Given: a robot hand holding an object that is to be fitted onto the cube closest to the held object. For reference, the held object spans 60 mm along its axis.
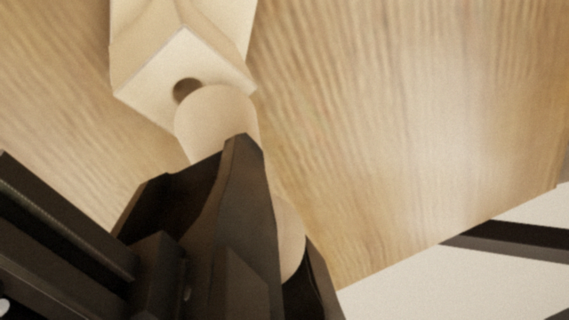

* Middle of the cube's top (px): (189, 92)
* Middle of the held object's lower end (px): (216, 121)
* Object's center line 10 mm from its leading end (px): (221, 139)
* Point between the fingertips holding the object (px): (242, 207)
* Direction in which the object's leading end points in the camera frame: [-0.28, -0.55, 0.78]
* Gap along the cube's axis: 6.6 mm
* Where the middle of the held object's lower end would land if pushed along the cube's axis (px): (211, 109)
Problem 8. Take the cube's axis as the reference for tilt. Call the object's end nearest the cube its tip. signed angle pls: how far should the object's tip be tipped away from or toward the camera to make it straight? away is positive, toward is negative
-7°
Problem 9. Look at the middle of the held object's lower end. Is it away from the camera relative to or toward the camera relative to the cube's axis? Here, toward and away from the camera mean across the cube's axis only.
Away
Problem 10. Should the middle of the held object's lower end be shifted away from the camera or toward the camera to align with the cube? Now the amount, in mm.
Toward, 8.0 mm
